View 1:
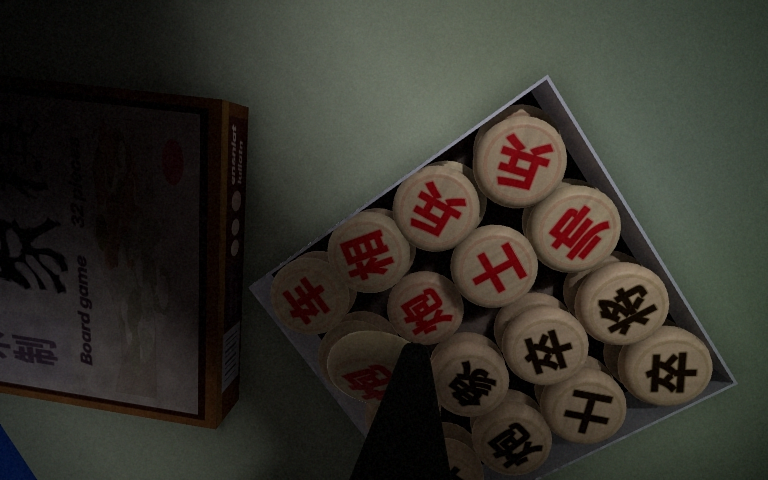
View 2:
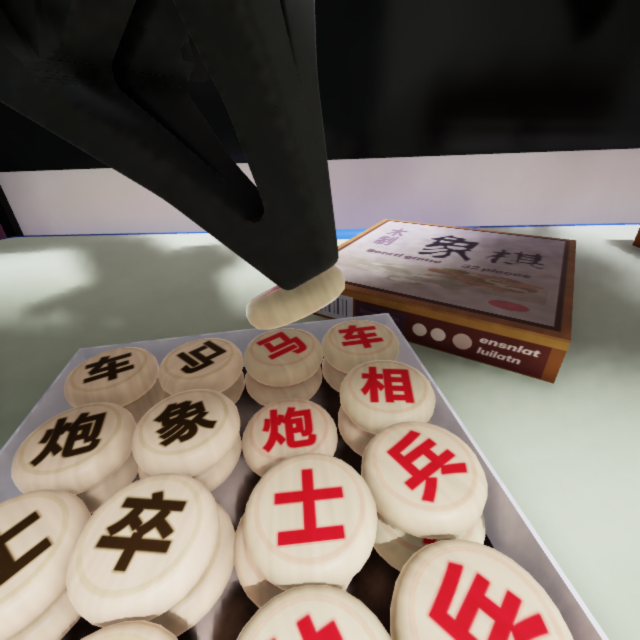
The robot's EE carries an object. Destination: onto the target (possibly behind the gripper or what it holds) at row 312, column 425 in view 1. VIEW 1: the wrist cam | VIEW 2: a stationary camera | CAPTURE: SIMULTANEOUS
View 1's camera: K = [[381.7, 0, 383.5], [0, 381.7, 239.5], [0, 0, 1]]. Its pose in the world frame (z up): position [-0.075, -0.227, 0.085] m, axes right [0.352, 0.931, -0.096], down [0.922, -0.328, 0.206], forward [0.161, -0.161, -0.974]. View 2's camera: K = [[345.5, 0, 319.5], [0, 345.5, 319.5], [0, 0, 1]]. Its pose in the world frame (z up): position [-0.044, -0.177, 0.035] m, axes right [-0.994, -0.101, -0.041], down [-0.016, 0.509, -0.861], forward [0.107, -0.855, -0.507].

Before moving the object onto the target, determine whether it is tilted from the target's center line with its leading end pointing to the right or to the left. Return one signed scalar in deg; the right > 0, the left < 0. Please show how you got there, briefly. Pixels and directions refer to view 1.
Leading end at (380, 356)
10 mm back along its center line: (373, 391)
If it were straight, that would be at (376, 377)
The difference has a component of 1.9 px to the left
At about 4.07 px/mm, that's 1.9 / 4.07 = 0.5 mm
Its back end leans asin(0.5 / 10) = 3° that way, so its leading end points to the right
Answer: 3

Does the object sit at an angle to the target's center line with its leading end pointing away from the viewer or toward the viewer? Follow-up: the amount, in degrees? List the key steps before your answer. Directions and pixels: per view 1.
Leading end at (380, 356)
10 mm back along its center line: (373, 391)
If it were straight, that would be at (376, 377)
The difference has a component of 17.1 px away from the viewer
At about 3.65 px/mm, that's 17.1 / 3.65 = 4.7 mm
Its back end leans asin(4.7 / 10) = 28° that way, so its leading end points toward the viewer
Answer: Toward, 28 degrees

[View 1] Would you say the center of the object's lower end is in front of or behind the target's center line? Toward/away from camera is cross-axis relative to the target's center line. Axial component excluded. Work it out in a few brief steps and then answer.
View 1: leading end at (380, 356), target at (425, 312)
View 2: leading end at (302, 310), target at (288, 427)
Let g be the gap along the axis, d the offset away from view 1's camera, and s the offset to the right in view 1
s ≈ -12.1 mm
In view 1 it looks 11.5 mm out along the axis: 0.39 g + 0.92 d + 0.11 s = 11.5
In view 2 it looks 28.1 mm out along the axis: 0.68 g + 0.48 d - 0.56 s = 28.1
Solving: g = 30.7 mm, d = 0.9 mm
Answer: Behind
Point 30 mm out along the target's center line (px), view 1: (426, 357)
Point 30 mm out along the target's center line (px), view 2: (277, 336)
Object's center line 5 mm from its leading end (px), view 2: (294, 293)
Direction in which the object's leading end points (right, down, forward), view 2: [0.41, 0.89, 0.20]
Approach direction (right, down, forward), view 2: [0.04, 0.86, 0.51]
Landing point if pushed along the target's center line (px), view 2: (309, 398)
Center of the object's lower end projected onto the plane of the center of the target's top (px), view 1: (389, 311)
